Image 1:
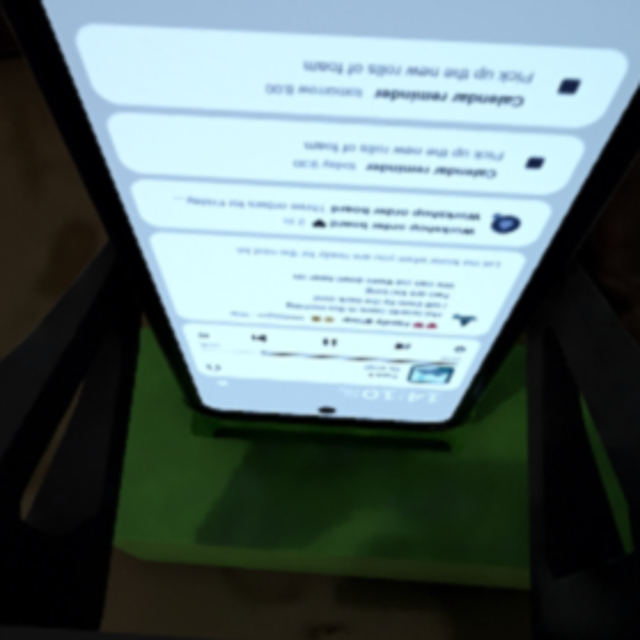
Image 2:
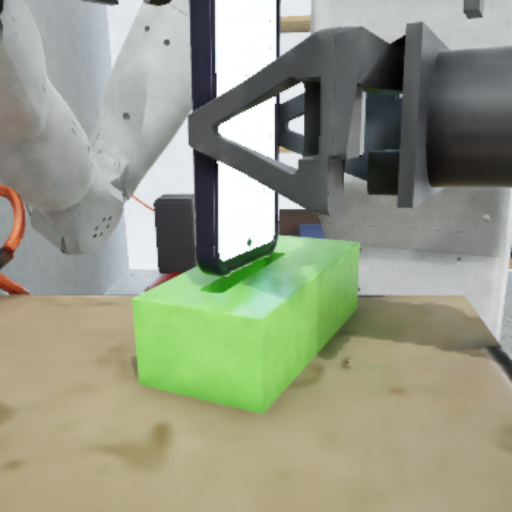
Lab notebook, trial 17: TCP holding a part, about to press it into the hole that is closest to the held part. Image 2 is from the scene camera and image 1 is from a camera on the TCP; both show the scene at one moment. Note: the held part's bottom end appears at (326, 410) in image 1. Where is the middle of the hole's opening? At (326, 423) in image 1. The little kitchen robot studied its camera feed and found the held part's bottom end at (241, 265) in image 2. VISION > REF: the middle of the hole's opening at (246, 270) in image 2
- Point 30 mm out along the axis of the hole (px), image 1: (322, 384)
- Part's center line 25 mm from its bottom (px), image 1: (328, 377)
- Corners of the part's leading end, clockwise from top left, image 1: (217, 386), (438, 399), (439, 435), (212, 422)
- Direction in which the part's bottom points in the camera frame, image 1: [0.00, 0.42, 0.91]
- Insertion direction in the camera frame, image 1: [0.05, 0.41, 0.91]
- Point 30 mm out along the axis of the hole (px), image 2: (245, 215)
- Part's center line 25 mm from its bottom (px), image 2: (241, 219)
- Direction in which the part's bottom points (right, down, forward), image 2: [0.02, 0.97, 0.26]
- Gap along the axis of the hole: 3 mm
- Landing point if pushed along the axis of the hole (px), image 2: (241, 269)
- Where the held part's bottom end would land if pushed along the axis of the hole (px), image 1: (326, 413)
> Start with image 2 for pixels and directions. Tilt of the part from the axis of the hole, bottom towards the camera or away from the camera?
Towards
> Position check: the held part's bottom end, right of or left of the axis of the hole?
Left
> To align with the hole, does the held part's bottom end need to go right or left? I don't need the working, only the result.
Right
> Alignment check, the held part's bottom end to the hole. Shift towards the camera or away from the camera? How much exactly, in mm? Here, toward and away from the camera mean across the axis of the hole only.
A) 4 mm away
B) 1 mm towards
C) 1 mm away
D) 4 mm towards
B
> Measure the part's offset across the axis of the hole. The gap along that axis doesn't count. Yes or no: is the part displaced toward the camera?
No
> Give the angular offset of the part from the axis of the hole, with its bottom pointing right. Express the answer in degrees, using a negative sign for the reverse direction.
-1
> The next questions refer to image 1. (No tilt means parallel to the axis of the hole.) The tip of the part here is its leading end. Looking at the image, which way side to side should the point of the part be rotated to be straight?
Right
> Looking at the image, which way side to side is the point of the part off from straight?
Left
